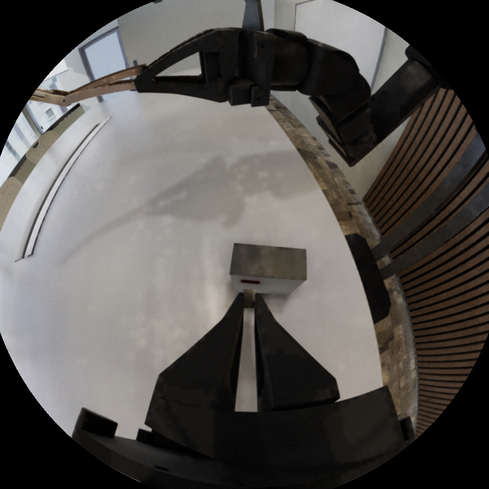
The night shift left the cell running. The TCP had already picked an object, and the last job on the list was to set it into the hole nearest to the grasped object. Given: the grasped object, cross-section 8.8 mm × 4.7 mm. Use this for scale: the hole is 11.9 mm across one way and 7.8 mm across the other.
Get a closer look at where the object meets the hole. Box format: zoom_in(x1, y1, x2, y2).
zoom_in(190, 250, 290, 350)
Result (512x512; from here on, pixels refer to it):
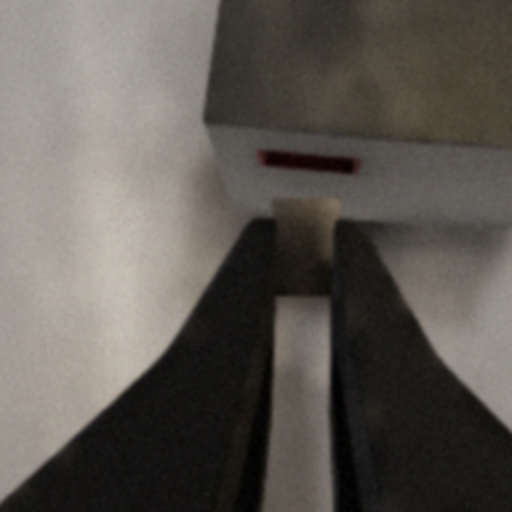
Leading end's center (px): [305, 197]
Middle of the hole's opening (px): [309, 162]
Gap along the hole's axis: 5.3 mm
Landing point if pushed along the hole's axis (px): [309, 157]
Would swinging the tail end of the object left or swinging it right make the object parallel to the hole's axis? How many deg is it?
Left, 5°
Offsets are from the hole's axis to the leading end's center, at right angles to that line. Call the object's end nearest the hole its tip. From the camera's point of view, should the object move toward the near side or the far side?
Toward the far side.
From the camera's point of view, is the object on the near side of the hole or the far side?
The near side.
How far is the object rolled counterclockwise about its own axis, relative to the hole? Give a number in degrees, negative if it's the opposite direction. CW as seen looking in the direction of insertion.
0
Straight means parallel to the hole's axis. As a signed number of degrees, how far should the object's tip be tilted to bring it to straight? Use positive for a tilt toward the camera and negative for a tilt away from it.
-16°
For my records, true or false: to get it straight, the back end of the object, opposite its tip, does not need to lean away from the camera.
True
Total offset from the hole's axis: 2.6 mm
